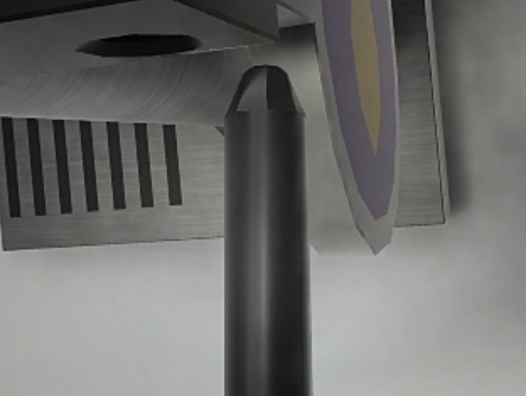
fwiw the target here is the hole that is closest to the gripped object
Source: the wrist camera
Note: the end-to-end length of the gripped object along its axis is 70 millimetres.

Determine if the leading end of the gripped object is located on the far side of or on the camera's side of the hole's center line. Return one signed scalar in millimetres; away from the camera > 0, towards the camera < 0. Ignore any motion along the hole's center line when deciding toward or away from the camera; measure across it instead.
+1.2
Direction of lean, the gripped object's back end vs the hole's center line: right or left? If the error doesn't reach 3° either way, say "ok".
Left
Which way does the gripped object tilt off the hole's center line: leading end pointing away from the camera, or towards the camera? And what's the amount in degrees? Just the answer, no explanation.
Away, 9°
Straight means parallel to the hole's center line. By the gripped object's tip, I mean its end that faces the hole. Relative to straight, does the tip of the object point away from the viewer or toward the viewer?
away
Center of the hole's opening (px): [142, 41]
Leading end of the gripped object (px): [265, 69]
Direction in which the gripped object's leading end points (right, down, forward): [-0.03, -0.98, 0.17]
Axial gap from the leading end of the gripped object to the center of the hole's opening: 2.6 mm
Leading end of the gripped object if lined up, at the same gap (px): [145, 75]
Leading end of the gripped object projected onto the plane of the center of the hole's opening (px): [262, 37]
